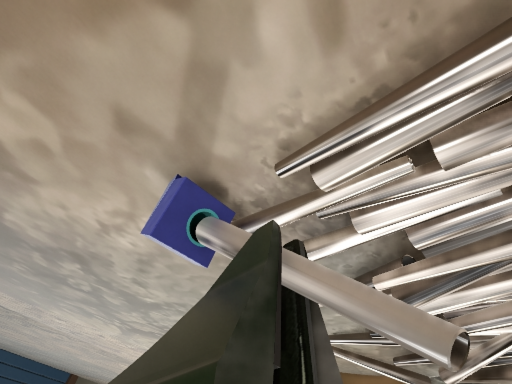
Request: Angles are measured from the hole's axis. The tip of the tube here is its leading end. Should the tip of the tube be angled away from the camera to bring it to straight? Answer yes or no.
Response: no
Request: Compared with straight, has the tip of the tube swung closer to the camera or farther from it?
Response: farther
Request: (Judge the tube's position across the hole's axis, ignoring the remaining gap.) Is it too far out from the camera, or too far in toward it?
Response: Too far out from the camera, 3.1 mm.
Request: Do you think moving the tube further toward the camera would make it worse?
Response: No
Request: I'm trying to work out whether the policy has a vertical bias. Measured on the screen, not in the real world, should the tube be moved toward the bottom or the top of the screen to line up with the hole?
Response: Top
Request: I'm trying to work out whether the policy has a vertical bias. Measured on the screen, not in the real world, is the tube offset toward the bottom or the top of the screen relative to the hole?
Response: Bottom
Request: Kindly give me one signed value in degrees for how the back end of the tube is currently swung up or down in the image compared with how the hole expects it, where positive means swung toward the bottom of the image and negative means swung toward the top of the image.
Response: +8°
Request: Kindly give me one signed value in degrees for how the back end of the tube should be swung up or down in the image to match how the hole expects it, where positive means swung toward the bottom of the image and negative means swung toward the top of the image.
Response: -8°
